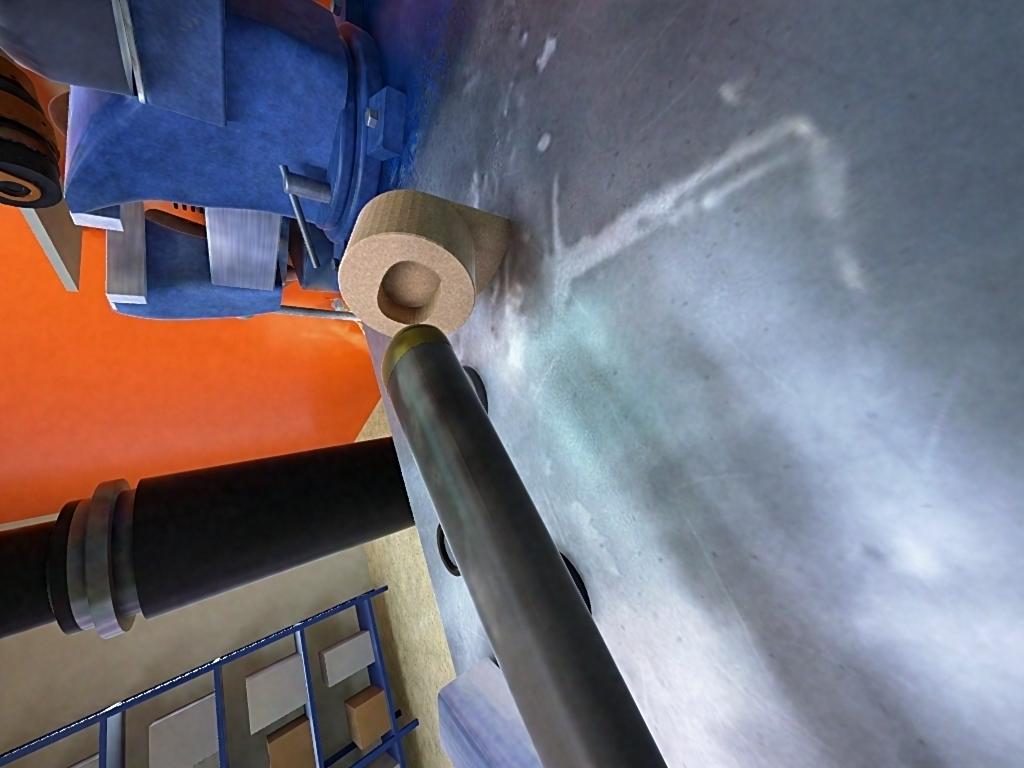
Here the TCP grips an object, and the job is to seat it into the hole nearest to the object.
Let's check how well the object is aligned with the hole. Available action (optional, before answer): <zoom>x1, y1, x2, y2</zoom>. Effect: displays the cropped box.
<zoom>90, 140, 580, 630</zoom>
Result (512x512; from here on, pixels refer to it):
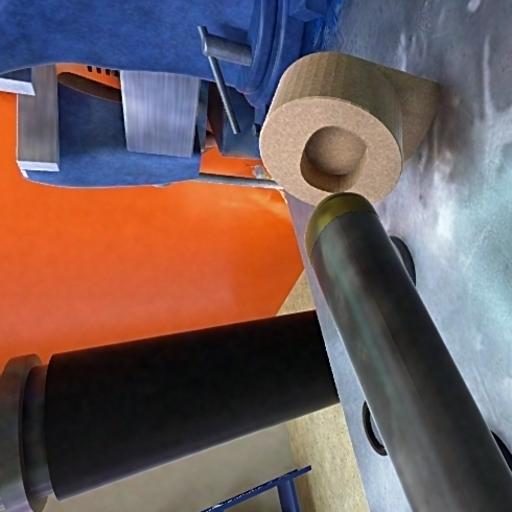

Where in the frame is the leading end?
(334, 220)

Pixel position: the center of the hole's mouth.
(333, 162)

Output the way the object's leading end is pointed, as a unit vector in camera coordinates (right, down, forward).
[-0.46, -0.75, 0.47]

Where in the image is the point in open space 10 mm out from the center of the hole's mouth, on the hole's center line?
(331, 179)

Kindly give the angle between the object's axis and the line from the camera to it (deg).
50

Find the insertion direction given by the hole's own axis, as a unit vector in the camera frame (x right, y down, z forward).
[-0.08, -0.79, 0.61]

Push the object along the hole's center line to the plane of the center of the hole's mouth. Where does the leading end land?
(341, 167)

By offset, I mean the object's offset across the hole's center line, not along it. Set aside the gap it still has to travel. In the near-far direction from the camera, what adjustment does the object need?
Move it nearer the camera.

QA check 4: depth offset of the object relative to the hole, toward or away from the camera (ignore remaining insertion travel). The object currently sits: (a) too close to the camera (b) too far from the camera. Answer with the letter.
b
